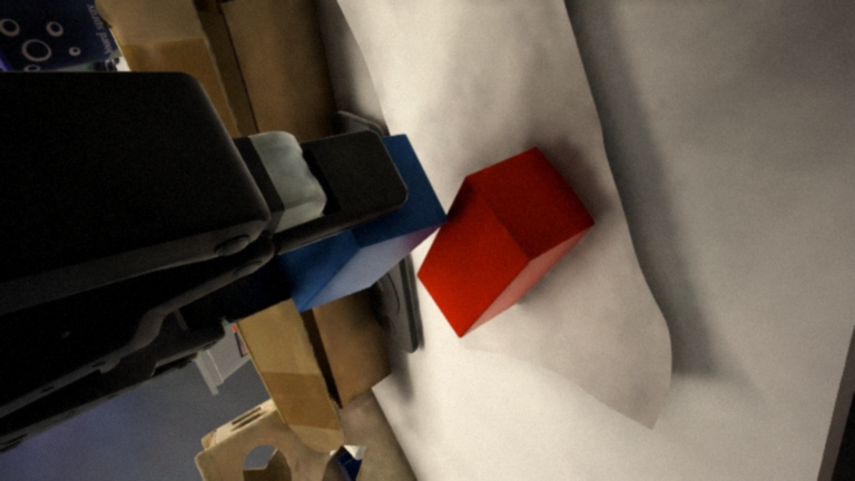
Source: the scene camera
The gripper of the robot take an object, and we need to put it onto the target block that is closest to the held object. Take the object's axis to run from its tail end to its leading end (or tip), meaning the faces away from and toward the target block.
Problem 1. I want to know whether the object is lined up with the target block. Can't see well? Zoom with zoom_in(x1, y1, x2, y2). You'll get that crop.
zoom_in(200, 10, 630, 440)
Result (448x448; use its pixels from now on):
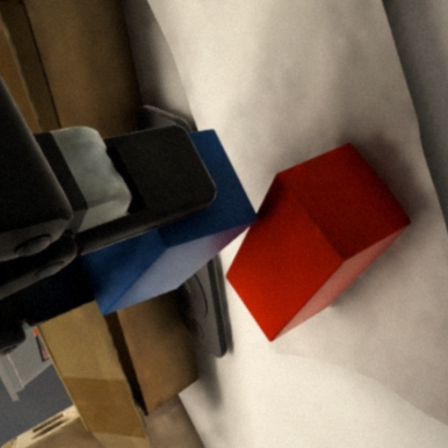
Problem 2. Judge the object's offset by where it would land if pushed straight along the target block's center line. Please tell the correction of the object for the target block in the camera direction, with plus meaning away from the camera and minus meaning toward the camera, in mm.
-17.1 mm
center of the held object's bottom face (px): x=193, y=218
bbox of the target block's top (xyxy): [223, 171, 345, 344]
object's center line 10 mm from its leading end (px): x=166, y=226
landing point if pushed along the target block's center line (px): x=213, y=210
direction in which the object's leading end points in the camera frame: [0.77, -0.26, 0.58]
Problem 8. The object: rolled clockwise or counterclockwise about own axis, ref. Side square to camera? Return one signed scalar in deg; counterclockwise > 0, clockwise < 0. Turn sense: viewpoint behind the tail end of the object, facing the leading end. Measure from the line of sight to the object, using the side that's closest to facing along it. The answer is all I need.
17
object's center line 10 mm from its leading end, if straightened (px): x=165, y=230
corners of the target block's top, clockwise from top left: x=275, y=171, x=345, y=261, x=269, y=344, x=223, y=276
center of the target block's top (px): x=272, y=270
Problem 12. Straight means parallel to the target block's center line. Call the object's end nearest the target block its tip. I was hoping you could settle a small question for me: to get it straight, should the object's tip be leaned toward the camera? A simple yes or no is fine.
Yes
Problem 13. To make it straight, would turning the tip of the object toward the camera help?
Yes
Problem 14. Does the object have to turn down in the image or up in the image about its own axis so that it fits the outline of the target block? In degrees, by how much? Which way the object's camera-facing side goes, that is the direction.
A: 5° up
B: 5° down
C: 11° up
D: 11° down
C
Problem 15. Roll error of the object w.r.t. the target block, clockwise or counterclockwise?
clockwise
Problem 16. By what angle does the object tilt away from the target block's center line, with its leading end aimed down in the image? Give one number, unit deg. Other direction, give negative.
6
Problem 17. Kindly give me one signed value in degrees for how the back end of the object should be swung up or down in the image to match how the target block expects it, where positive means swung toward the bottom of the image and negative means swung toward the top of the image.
+6°
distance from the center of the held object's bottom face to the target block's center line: 29.6 mm
